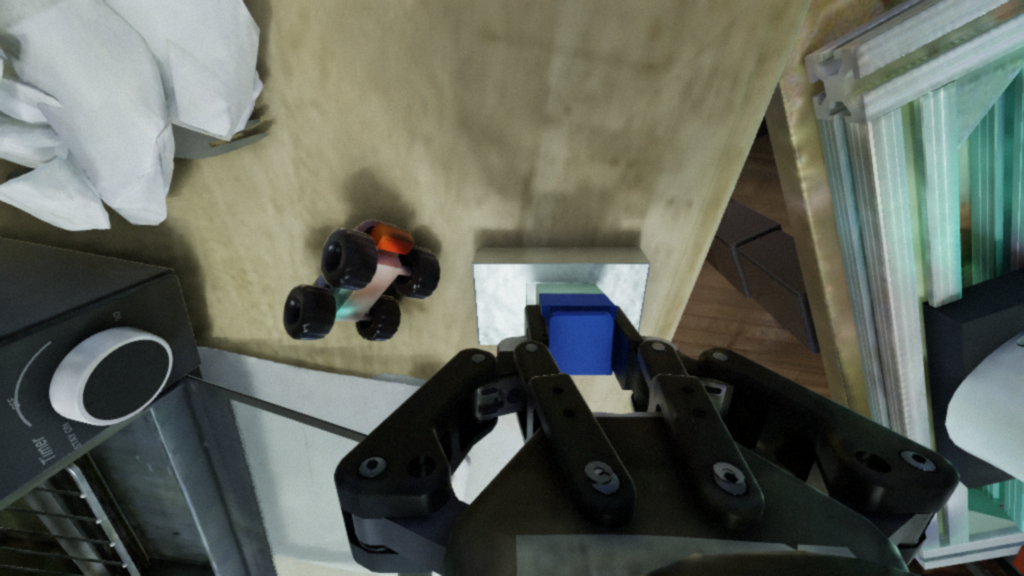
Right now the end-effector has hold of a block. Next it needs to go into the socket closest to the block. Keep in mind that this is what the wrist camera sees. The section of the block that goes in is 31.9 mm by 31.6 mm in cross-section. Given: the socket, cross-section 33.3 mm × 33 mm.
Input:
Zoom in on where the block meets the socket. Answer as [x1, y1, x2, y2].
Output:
[470, 220, 670, 420]
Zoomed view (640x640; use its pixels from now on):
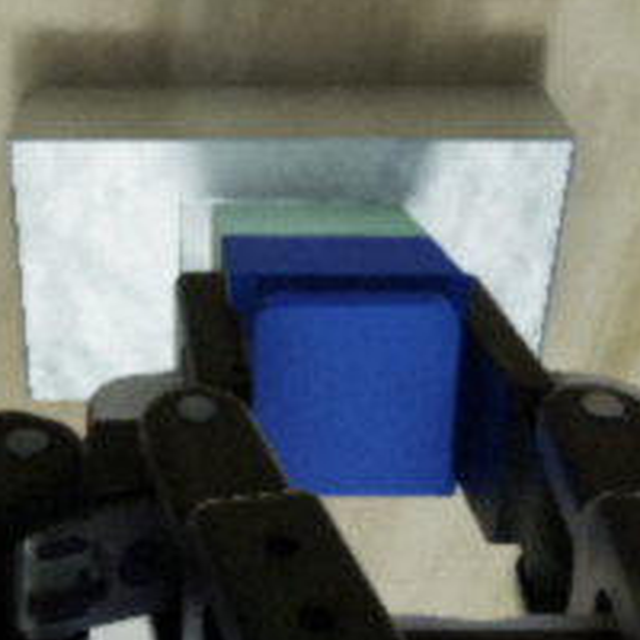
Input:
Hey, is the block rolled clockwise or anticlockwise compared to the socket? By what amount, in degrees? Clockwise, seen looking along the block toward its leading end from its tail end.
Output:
clockwise, 1°
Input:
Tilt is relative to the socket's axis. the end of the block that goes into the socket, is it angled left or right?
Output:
left
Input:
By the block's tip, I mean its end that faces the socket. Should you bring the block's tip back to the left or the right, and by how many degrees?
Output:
The right, 6°
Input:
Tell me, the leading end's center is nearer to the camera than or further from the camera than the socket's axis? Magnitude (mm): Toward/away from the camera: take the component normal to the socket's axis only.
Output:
nearer, 1.6 mm
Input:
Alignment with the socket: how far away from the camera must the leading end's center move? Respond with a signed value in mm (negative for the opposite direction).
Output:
1.6
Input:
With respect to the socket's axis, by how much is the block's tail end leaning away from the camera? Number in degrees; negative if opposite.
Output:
-13
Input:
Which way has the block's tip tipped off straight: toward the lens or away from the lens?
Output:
Away from the lens, by 13°.
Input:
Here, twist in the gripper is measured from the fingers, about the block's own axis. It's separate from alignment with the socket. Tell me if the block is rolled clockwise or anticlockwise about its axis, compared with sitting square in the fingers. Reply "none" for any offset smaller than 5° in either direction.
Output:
none
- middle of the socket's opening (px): [274, 283]
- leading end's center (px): [303, 295]
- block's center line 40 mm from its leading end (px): [348, 384]
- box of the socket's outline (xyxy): [178, 198, 376, 363]
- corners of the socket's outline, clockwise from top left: [178, 198], [376, 198], [363, 363], [179, 361]
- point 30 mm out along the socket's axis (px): [284, 385]
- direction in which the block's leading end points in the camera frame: [-0.01, -0.23, 0.97]
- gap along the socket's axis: 7.5 mm
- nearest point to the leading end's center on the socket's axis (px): [276, 306]
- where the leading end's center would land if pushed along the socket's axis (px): [300, 272]
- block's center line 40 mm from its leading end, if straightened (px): [326, 448]
